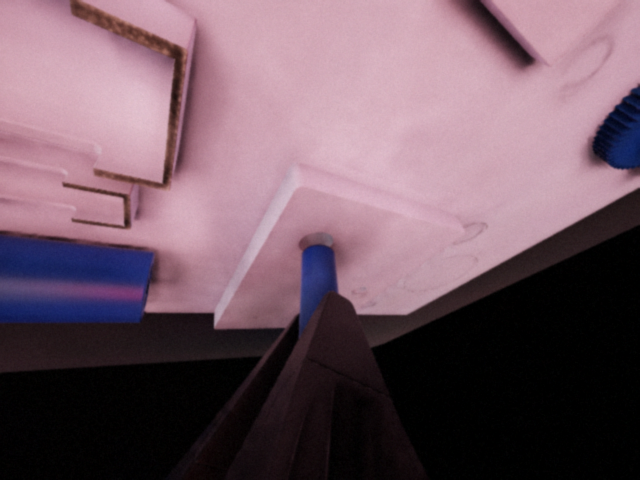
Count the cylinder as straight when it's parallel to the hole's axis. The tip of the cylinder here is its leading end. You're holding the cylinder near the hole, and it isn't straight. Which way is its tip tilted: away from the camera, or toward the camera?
away
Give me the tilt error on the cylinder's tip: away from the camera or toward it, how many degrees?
Away from the camera, 11°
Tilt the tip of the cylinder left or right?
Left
